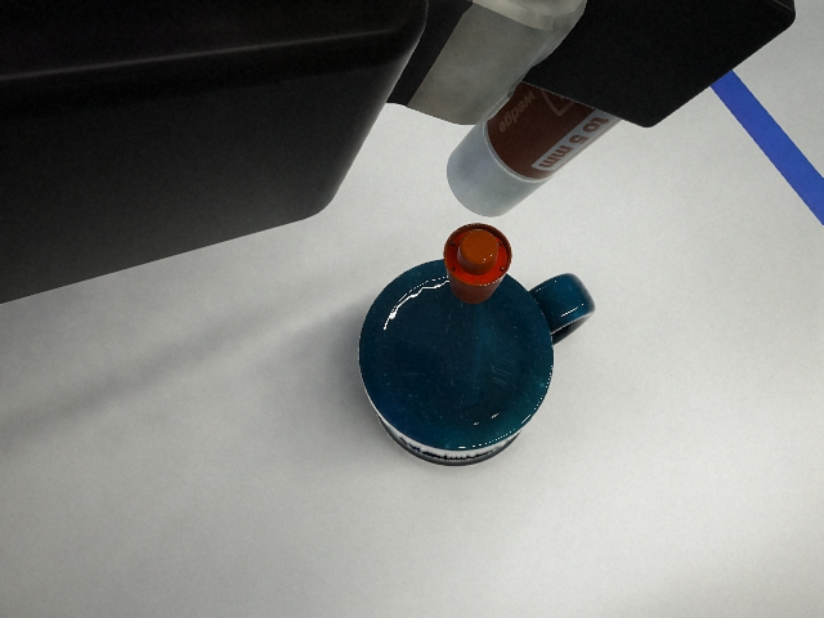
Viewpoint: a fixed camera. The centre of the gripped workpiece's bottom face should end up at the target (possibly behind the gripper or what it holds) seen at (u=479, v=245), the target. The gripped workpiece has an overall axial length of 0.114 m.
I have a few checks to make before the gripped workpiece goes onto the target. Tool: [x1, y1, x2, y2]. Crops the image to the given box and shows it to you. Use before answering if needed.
[380, 50, 620, 290]
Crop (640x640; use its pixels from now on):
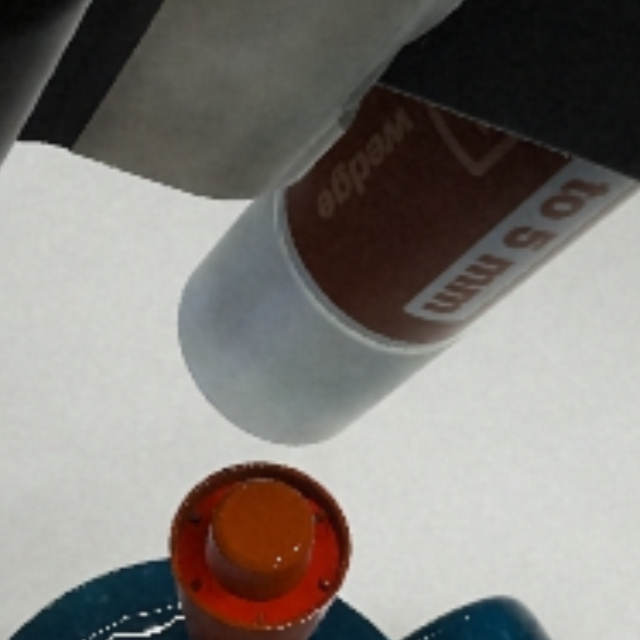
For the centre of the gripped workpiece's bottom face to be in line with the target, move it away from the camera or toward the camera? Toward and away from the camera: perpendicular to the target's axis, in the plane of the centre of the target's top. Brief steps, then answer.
Leading end at (274, 346), target at (263, 521)
Gap along the axis ≈ 27.0 mm
Pushed straight on, it lands at (251, 490)
Its miss has a component of 28.9 px away from the camera
Scale that way ≈ 9.11 px/mm
Offset = 28.9 / 9.11 = 3.2 mm
Answer: toward
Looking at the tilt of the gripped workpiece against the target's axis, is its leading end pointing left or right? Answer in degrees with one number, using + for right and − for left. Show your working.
Leading end at (274, 346)
20 mm back along its center line: (413, 211)
If it were straight, that would be at (299, 190)
The difference has a component of 117.3 px right
At about 14.43 px/mm, that's 117.3 / 14.43 = 8.1 mm
Its top leans asin(8.1 / 20) = 24° that way, so its leading end points left
Answer: -24
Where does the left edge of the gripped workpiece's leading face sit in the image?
(177, 304)
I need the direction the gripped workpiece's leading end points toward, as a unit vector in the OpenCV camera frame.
[-0.37, 0.25, 0.89]
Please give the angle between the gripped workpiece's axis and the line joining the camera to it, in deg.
41°
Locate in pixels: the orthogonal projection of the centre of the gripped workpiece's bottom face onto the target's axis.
(289, 382)
